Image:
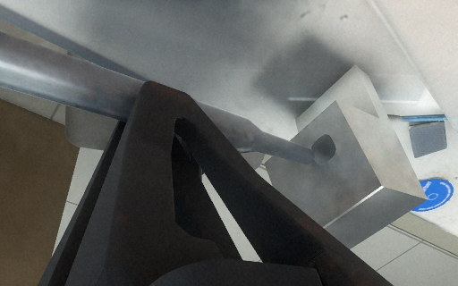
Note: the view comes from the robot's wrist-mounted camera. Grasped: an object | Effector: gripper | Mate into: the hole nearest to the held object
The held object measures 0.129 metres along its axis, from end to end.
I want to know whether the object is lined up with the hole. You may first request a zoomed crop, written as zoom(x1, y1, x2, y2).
zoom(240, 100, 340, 200)
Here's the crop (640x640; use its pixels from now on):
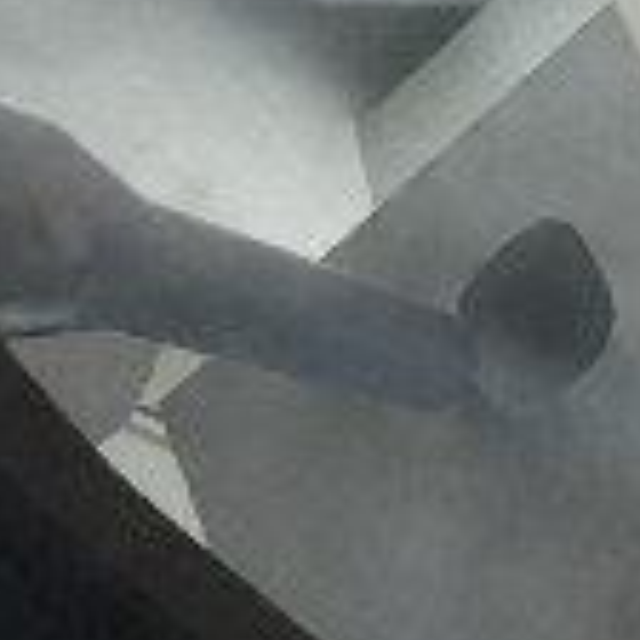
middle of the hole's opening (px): (533, 317)
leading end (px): (446, 365)
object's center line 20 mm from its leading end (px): (198, 286)
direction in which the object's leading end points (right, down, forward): [0.77, 0.23, 0.59]
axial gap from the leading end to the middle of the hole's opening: 1 mm
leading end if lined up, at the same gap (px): (520, 312)
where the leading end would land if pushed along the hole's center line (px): (459, 369)
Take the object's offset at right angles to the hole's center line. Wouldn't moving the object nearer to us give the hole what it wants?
Yes
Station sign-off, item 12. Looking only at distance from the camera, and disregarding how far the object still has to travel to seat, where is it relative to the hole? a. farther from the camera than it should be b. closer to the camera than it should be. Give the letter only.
a
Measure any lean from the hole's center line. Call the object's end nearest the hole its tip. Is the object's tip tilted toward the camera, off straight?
Yes.
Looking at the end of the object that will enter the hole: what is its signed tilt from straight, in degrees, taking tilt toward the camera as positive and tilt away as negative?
2°
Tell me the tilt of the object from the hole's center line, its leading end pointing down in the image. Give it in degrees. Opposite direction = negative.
0
